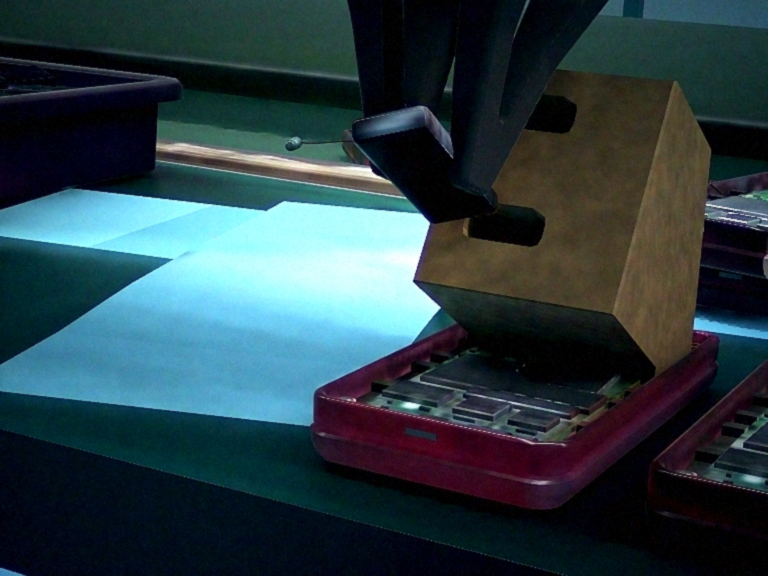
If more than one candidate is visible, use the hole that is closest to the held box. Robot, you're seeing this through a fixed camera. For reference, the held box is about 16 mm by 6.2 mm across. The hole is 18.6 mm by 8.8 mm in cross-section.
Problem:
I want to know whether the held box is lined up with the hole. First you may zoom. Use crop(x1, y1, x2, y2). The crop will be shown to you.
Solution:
crop(360, 70, 590, 300)
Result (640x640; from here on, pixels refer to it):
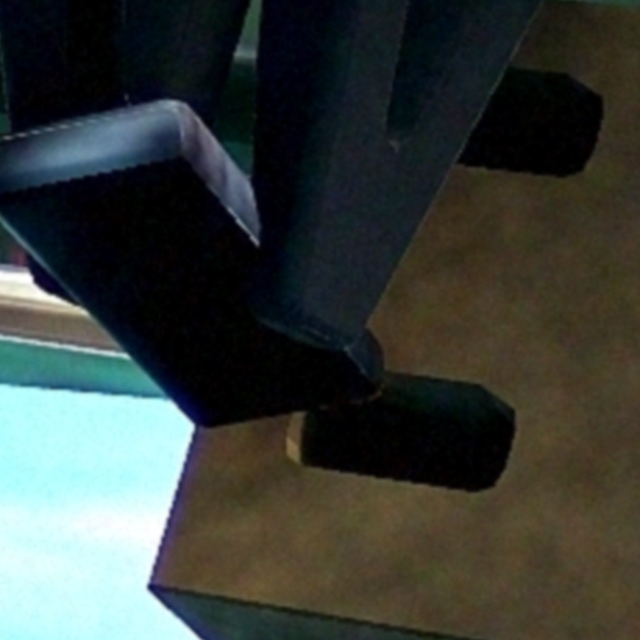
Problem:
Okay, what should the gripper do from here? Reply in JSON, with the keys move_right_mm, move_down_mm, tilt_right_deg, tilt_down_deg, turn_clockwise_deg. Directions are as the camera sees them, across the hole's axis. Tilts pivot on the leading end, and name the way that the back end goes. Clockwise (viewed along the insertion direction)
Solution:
{"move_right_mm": 7.5, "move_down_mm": 2.8, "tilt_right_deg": -1, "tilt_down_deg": -1, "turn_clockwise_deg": 19}
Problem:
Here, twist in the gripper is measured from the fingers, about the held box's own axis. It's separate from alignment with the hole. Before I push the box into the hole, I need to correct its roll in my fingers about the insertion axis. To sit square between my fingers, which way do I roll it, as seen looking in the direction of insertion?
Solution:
Clockwise
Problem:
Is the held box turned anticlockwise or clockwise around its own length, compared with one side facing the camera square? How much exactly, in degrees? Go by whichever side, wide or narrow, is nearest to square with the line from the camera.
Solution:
34.5° clockwise
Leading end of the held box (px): (291, 388)
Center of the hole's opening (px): (401, 426)
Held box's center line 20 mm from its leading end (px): (204, 290)
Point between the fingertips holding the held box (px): (191, 324)
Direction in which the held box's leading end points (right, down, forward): [0.37, 0.32, 0.87]
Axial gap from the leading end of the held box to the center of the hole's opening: 0.4 cm
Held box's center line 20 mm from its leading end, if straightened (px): (201, 287)
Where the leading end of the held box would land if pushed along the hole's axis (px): (309, 408)
